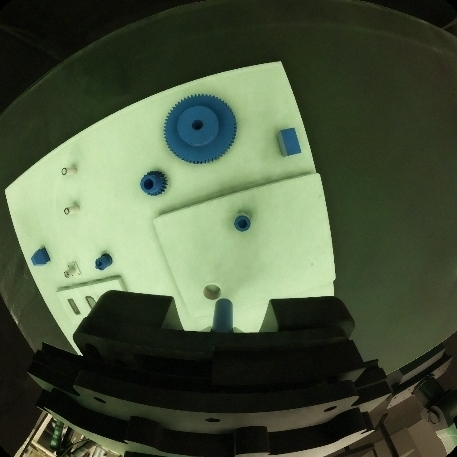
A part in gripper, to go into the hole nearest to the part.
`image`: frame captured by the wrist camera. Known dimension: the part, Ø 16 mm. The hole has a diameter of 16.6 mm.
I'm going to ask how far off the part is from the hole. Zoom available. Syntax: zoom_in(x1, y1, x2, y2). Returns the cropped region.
zoom_in(180, 240, 280, 340)
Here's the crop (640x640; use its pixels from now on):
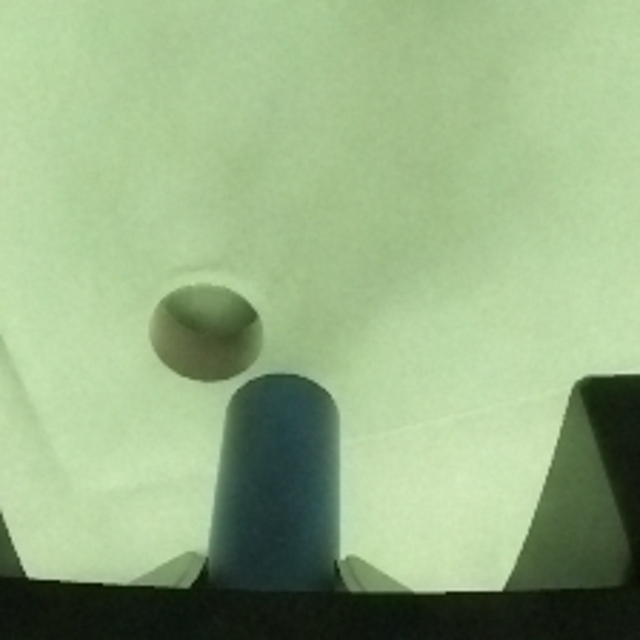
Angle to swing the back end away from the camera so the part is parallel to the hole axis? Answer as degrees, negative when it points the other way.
1
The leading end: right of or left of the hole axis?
right
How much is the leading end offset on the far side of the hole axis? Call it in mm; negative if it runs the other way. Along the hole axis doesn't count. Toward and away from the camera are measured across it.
3.3
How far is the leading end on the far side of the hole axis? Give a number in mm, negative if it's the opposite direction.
3.3
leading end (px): (282, 419)
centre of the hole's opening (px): (205, 334)
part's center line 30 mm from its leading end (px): (274, 552)
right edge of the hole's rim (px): (263, 341)
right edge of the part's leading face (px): (339, 425)
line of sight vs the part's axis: 33 deg
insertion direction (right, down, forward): [0.02, -0.24, 0.97]
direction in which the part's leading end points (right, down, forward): [0.02, -0.22, 0.97]
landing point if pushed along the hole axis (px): (286, 362)
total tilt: 1 deg
